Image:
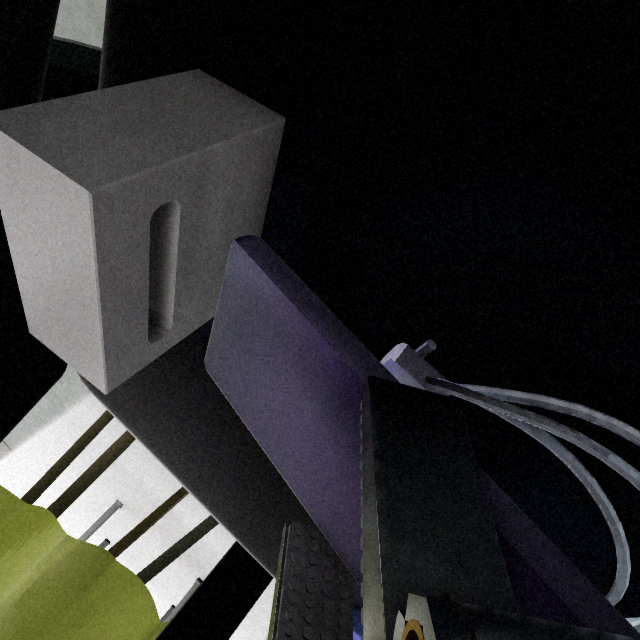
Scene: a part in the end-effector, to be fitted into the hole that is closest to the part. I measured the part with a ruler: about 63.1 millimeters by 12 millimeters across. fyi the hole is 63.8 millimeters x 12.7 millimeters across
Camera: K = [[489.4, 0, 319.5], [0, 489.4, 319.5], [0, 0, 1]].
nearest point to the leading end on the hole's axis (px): (206, 310)
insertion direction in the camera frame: [-0.81, -0.54, 0.23]

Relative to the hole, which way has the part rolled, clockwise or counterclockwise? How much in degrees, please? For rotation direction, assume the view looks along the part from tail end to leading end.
clockwise, 5°

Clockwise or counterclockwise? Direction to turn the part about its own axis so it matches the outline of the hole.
counterclockwise
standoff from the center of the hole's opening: 20.2 mm
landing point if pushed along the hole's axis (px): (184, 274)

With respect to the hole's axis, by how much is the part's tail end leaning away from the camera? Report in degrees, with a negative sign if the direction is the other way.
-13

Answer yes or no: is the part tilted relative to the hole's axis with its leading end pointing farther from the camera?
yes

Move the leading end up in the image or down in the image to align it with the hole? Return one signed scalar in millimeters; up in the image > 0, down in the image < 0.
-6.1

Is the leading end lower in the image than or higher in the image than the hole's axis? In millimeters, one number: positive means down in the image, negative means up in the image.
-6.1
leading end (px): (226, 303)

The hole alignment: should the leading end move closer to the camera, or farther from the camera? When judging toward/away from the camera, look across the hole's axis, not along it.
closer

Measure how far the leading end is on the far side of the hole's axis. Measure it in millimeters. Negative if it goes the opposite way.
9.7
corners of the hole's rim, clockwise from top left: (150, 210), (181, 196), (172, 330), (147, 347)
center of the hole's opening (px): (162, 279)
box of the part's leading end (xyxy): [203, 233, 253, 359]
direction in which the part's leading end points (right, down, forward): [-0.60, -0.65, 0.46]
